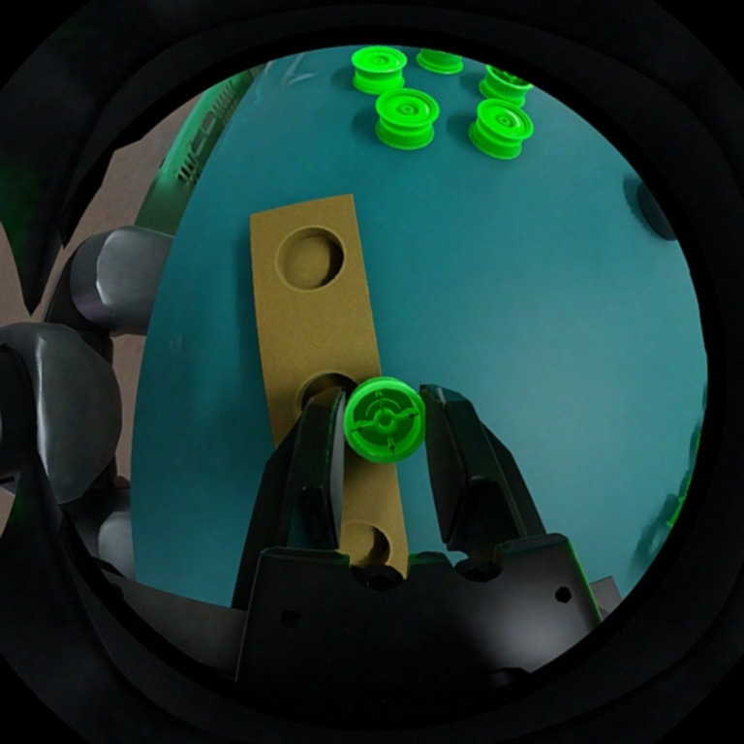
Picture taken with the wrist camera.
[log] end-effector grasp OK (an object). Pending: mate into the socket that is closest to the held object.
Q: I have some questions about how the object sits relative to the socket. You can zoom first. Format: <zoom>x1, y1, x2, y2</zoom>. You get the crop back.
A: <zoom>190, 240, 480, 530</zoom>
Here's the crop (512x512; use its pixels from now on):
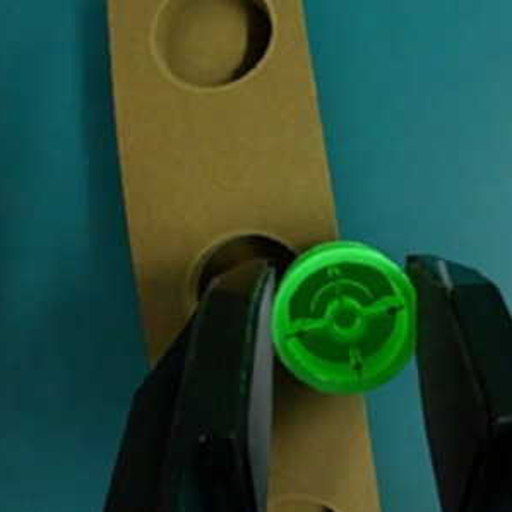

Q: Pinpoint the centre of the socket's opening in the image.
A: (249, 298)

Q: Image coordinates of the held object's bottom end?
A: (342, 306)

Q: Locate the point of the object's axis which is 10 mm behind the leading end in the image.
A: (344, 316)

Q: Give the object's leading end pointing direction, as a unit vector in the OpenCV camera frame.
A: [-0.02, -0.06, 1.00]

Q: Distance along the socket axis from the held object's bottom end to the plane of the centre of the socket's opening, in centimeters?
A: Unclear when looking along the axis: about 0.40 to 1.70 cm. A look from the side would settle it.

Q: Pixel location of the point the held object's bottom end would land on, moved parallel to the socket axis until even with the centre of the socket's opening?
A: (341, 303)

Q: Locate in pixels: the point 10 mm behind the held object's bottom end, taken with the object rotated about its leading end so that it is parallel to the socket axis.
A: (343, 312)

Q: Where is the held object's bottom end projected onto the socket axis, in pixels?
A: (245, 300)

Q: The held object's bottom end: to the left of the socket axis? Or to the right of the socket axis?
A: right

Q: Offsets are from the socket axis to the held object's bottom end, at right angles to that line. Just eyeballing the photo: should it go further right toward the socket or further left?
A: It should go further left.

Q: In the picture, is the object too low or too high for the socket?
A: It's too low in the picture.

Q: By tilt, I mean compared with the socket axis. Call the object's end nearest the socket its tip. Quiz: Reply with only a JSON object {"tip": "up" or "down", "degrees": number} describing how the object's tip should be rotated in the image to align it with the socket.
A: {"tip": "down", "degrees": 4.7}

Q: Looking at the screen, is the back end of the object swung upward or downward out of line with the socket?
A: downward
